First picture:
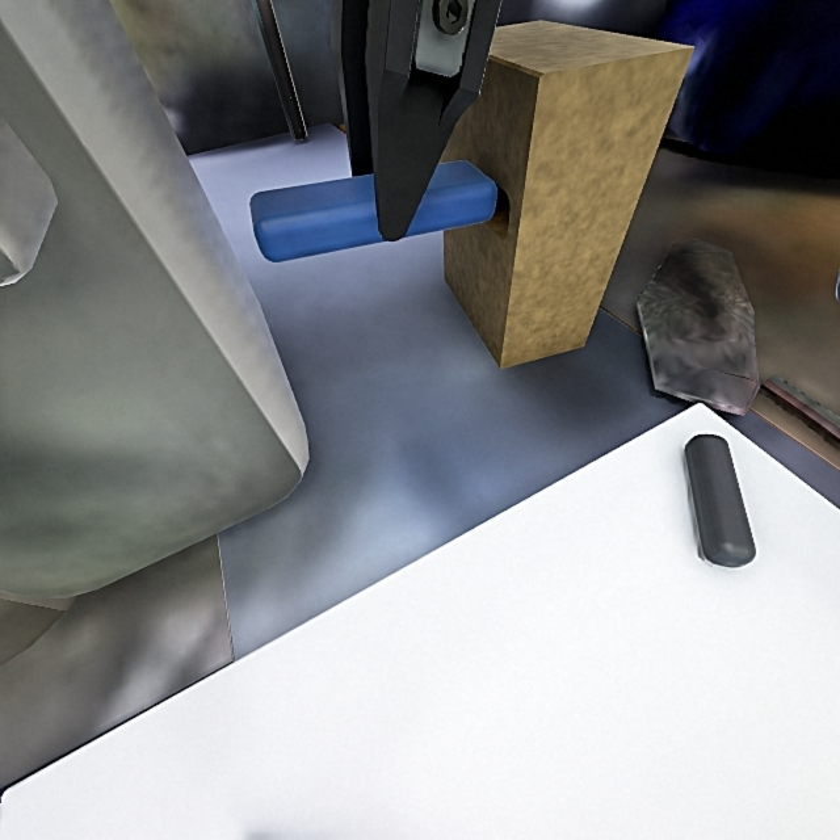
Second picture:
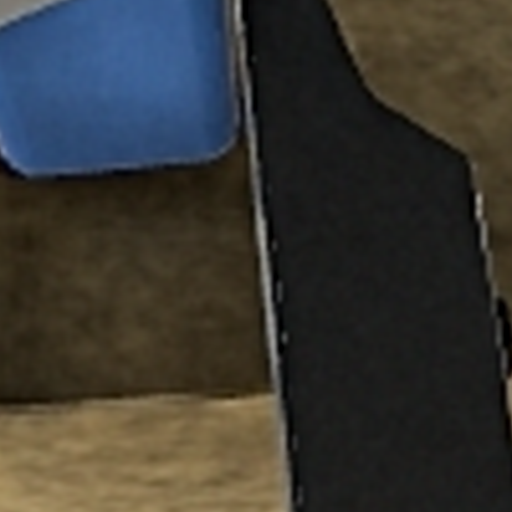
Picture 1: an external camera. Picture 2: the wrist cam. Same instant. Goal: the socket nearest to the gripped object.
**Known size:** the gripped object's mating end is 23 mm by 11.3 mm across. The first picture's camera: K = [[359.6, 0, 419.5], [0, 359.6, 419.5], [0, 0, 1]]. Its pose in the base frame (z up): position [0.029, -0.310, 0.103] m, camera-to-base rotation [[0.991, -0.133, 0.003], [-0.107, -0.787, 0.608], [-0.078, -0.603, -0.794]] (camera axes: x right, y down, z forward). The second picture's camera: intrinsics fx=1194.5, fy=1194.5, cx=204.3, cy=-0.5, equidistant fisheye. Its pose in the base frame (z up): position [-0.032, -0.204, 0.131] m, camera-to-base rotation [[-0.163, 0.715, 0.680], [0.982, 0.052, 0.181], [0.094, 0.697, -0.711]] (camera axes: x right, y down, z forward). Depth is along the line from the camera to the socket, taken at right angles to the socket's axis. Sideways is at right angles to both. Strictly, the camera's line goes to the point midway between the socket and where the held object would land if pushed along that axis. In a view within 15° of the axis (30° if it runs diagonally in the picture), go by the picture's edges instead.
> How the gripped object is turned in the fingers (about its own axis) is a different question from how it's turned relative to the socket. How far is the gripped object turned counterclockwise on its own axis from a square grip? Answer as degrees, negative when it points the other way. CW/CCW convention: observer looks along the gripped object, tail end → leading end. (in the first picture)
-1
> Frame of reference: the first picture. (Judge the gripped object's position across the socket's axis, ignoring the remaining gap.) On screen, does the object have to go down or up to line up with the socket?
Down
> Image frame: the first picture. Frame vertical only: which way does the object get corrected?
Toward the bottom
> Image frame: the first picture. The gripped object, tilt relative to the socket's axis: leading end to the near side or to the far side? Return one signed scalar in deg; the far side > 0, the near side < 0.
5
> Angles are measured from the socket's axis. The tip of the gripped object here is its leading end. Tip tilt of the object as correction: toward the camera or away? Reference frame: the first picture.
As correction, the tip should be tilted 5° toward the camera.
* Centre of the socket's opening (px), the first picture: [491, 205]
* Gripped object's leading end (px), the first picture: [483, 188]
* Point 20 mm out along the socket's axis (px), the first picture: [429, 218]
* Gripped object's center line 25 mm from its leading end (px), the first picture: [406, 202]
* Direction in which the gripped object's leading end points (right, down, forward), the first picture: [0.94, -0.29, 0.20]
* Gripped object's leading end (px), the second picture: [124, 136]
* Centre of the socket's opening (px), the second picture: [93, 118]
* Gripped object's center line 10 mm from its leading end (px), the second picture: [110, 73]
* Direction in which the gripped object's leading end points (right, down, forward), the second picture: [0.08, 0.66, 0.75]
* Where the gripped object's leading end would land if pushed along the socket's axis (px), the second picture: [125, 145]
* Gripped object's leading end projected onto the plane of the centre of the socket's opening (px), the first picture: [488, 187]
